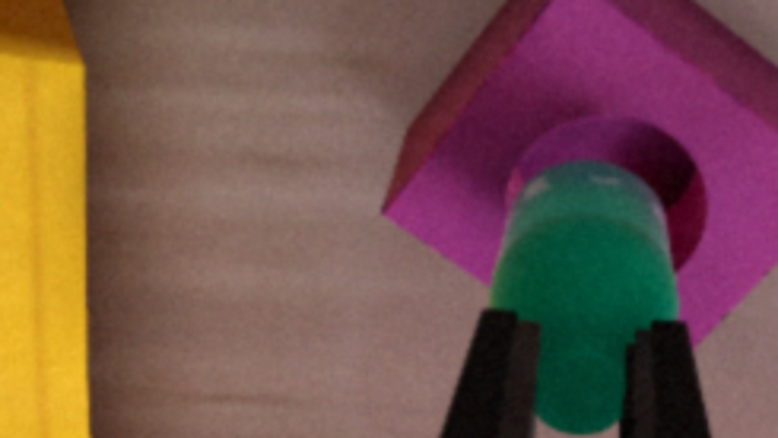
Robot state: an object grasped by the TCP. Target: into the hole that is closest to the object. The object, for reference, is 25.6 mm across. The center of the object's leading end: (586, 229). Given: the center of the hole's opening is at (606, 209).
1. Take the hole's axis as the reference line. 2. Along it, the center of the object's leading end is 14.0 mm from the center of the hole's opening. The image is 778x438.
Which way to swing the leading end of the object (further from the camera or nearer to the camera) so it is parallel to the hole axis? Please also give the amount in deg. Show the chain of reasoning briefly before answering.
If it were straight, the object would be seen about 26° from end-on
It's seen about 30° from end-on
Its tail end leans 30 - 26 = 4° further from the camera, so its leading end points nearer to the camera
So: 4° further

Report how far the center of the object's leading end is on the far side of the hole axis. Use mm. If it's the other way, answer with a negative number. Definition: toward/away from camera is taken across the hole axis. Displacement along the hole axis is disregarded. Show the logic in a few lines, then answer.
Leading end at (586, 229), hole at (606, 209)
Gap along the axis ≈ 14.0 mm
Pushed straight in, it lands at (588, 189)
Its miss has a component of 19.8 px nearer to the camera
Scale that way ≈ 5.86 px/mm
Offset = 19.8 / 5.86 = 3.4 mm
So: -3.4

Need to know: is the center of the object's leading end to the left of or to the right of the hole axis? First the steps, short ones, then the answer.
Leading end at (586, 229), hole at (606, 209)
Gap along the axis ≈ 14.0 mm
Pushed straight in, it lands at (588, 189)
Its miss has a component of 18.7 px to the left
Scale that way ≈ 6.43 px/mm
Offset = 18.7 / 6.43 = 2.9 mm
So: left

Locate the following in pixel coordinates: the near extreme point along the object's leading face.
(587, 157)

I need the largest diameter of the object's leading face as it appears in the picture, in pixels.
161

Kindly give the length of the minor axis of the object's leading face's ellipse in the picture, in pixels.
138

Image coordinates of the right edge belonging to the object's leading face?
(667, 231)

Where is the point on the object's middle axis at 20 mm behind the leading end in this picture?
(583, 303)

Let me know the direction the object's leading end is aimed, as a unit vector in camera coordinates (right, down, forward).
[0.04, -0.57, 0.82]

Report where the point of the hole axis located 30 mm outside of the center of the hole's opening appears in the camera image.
(605, 302)

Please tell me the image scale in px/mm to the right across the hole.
6.4
